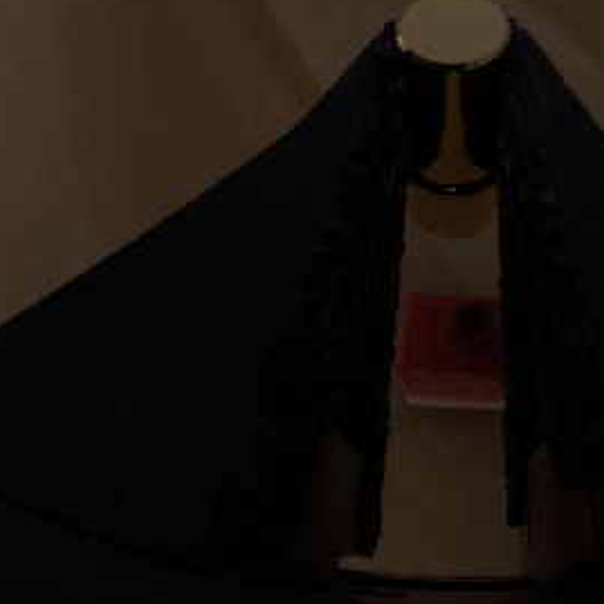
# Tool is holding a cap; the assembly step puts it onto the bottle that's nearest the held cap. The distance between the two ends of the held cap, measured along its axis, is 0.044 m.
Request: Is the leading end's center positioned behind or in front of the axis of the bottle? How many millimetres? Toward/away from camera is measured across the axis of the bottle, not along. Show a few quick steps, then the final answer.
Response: Leading end at (454, 198), bottle at (472, 321)
Gap along the axis ≈ 34.7 mm
Pushed straight on, it lands at (455, 271)
Its miss has a component of 49.7 px away from the viewer
Scale that way ≈ 4.02 px/mm
Offset = 49.7 / 4.02 = 12.4 mm
=> behind, 12.4 mm
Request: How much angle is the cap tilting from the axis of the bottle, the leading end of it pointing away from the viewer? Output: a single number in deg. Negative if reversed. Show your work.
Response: If it were straight, the cap would be seen about 30° from end-on
It's seen about 31° from end-on
Its back end leans 31 - 30 = 1° away from the viewer, so its leading end points toward the viewer
=> -1
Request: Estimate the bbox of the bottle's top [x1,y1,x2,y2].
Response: [448, 300, 497, 343]
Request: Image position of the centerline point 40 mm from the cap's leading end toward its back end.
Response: (453, 44)
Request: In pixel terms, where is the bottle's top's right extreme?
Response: (497, 321)
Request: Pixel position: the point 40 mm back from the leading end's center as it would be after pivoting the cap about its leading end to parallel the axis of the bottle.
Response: (452, 49)
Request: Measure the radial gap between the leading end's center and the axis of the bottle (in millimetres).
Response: 13.0 mm
